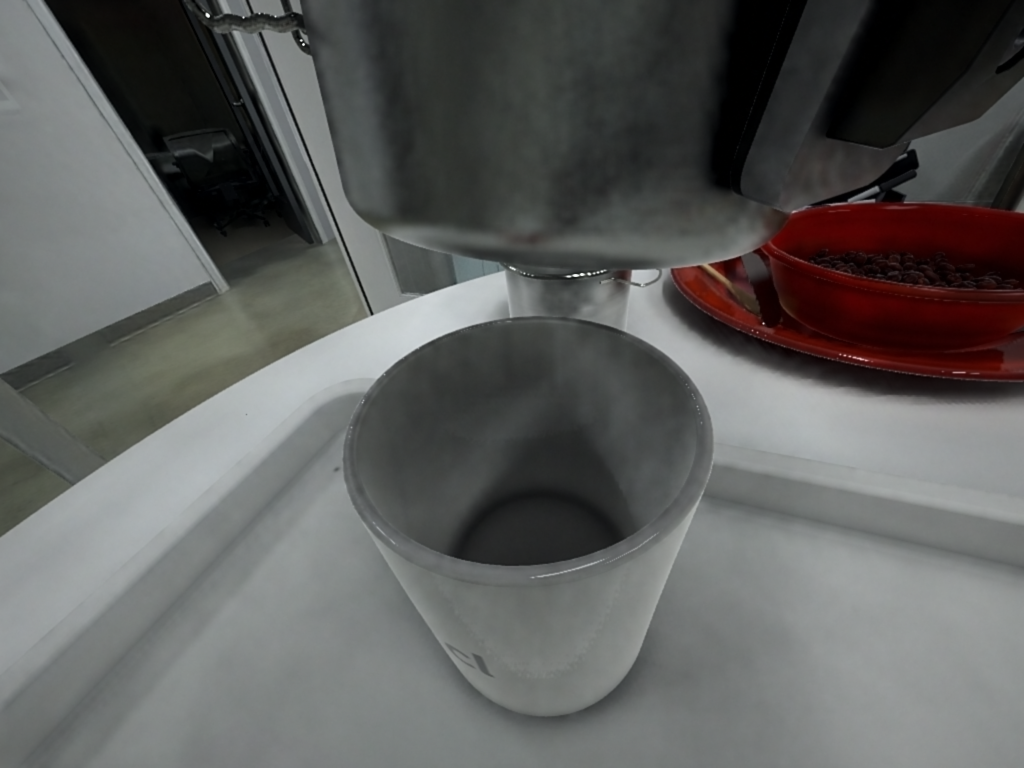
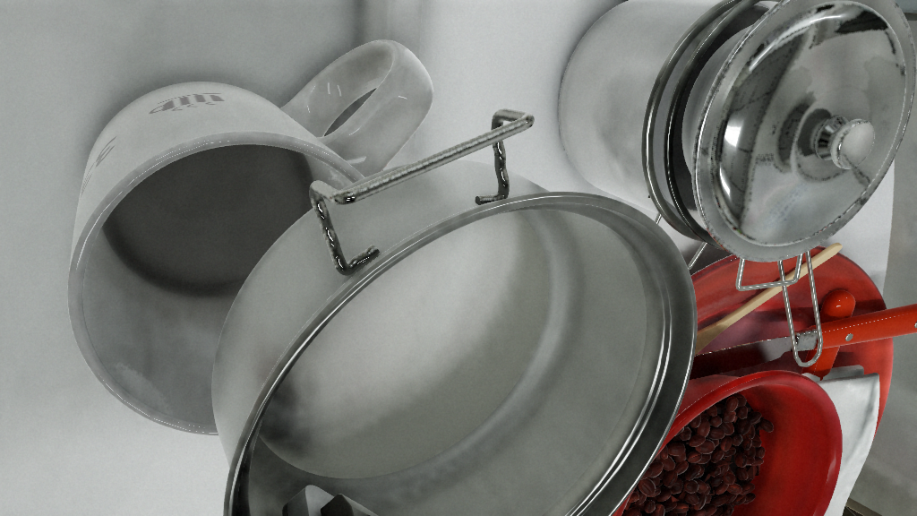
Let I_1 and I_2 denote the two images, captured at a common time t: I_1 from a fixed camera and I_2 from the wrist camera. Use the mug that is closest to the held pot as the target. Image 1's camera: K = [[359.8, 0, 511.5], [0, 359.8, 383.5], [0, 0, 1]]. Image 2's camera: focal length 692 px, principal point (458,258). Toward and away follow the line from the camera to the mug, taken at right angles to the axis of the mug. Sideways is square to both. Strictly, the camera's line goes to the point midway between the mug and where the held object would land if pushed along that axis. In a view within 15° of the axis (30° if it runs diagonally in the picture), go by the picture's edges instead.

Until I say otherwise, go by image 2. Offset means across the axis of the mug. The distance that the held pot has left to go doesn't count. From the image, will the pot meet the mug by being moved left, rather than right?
Yes
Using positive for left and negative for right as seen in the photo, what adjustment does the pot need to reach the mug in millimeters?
+26.9 mm
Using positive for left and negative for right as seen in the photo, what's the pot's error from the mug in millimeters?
-26.9 mm
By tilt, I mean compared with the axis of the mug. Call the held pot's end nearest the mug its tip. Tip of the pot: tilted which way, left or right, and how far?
3.4° to the left
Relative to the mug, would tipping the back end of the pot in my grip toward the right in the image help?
No
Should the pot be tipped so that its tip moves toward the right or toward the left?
Its tip should move toward the right.
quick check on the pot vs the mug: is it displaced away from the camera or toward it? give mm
away from the camera, 14.5 mm
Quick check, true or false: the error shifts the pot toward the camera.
False
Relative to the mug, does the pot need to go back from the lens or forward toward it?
Forward toward the lens, 14.5 mm.
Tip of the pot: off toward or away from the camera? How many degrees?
Toward, 8.7°
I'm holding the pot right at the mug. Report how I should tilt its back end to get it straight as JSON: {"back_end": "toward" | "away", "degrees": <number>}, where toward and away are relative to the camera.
{"back_end": "toward", "degrees": 8.7}
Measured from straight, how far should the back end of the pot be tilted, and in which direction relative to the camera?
8.7°, toward the camera
